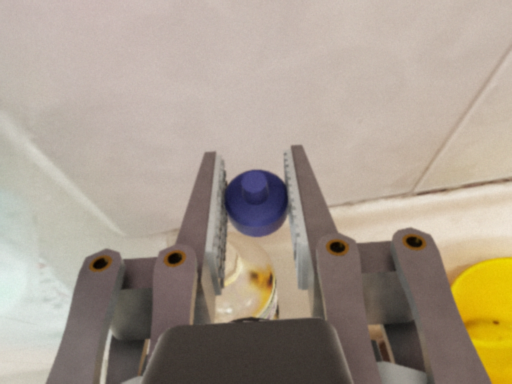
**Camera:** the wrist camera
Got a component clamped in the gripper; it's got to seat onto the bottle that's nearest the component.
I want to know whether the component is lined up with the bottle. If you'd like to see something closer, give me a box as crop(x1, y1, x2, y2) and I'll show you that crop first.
crop(160, 120, 370, 330)
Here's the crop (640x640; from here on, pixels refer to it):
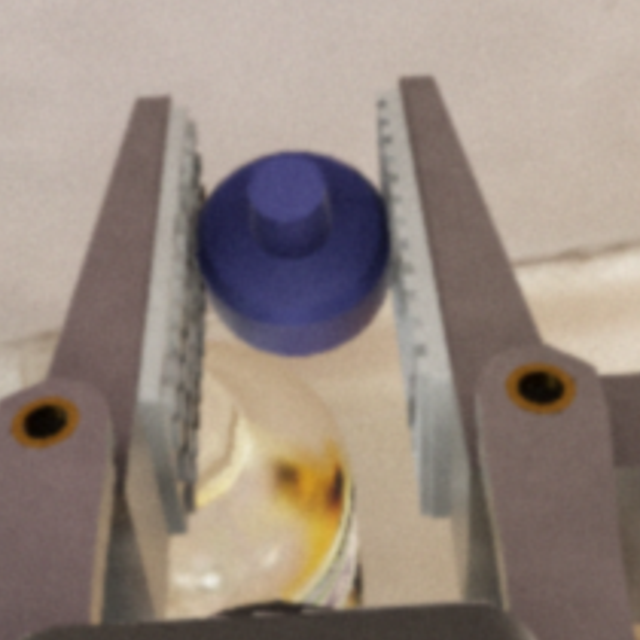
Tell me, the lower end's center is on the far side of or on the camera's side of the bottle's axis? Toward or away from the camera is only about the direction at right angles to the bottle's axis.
Far side
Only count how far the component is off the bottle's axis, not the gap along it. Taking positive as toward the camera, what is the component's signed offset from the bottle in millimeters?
-5 mm
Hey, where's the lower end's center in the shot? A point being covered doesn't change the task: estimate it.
(297, 269)
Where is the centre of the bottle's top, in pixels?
(169, 422)
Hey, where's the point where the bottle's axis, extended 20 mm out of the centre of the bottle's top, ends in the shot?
(145, 379)
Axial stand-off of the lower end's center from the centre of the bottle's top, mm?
28 mm
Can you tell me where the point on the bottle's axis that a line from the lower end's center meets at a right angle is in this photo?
(134, 360)
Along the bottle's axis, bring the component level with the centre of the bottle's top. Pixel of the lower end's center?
(309, 341)
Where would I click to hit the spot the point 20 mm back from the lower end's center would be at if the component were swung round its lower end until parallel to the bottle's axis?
(286, 200)
